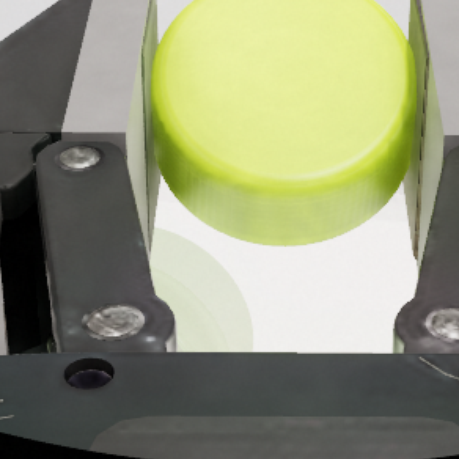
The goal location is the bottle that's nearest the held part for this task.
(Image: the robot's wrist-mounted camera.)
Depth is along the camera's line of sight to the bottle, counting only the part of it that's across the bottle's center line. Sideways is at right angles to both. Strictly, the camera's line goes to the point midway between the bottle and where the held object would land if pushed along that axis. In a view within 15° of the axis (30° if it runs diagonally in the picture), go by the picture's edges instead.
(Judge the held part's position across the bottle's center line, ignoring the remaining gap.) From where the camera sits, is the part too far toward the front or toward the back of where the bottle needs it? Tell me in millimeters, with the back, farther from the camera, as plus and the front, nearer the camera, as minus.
+16.4 mm
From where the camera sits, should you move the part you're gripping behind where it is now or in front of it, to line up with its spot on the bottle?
In front
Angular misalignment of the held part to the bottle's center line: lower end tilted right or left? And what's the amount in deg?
17° right
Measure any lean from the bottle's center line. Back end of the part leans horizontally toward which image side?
Left
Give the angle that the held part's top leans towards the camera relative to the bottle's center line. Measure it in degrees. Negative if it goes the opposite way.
17
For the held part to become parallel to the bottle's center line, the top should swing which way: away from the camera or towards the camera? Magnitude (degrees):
17° away
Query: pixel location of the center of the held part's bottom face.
(283, 130)
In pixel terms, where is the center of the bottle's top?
(153, 317)
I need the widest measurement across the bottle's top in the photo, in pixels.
218
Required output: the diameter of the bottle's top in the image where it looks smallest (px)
177
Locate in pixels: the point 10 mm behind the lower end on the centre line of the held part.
(284, 83)
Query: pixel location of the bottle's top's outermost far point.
(203, 247)
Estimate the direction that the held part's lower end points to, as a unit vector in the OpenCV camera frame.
[-0.02, 0.52, 0.86]
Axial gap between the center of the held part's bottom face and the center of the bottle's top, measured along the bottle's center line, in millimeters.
21.4 mm
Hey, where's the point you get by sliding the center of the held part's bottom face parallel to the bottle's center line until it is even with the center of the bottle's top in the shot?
(213, 228)
